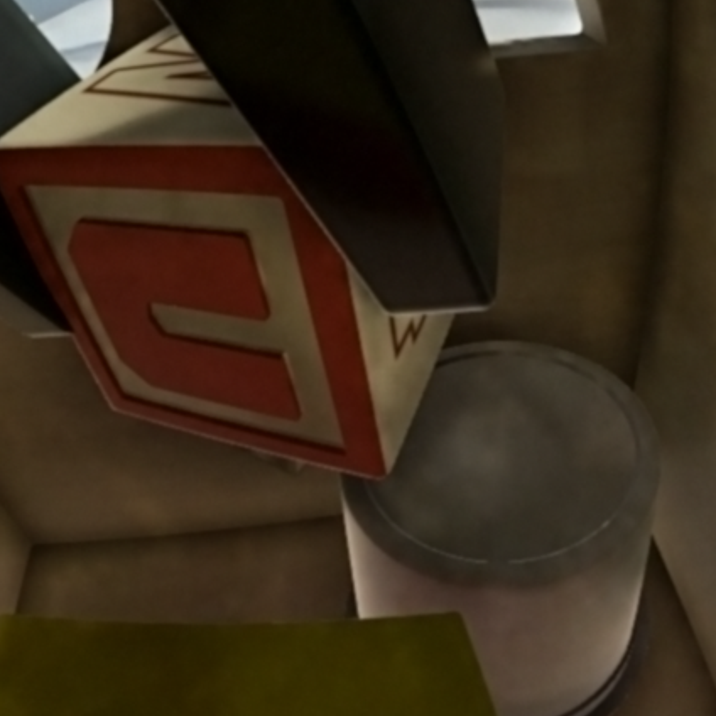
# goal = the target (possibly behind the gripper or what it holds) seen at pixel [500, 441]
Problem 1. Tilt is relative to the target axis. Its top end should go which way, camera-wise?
Away from the camera.
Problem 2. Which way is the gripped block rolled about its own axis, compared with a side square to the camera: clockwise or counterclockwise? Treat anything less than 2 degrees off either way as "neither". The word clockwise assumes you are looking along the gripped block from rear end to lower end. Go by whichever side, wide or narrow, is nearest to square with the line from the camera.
Clockwise
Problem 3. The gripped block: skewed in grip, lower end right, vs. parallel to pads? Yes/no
No
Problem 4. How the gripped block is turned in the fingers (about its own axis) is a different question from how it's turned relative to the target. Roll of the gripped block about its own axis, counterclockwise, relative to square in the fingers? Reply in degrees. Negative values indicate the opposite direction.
-5
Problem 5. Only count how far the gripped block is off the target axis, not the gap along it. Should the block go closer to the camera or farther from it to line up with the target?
Closer
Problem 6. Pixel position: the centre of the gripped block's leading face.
(300, 336)
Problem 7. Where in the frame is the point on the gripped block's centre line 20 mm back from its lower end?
(254, 165)
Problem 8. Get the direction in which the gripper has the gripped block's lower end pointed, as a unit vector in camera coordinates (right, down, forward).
[0.13, 0.75, 0.65]
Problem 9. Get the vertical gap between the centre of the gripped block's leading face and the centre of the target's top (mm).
16 mm
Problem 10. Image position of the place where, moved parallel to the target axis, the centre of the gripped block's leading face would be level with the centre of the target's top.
(326, 438)
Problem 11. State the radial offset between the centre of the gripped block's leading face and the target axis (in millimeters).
20 mm
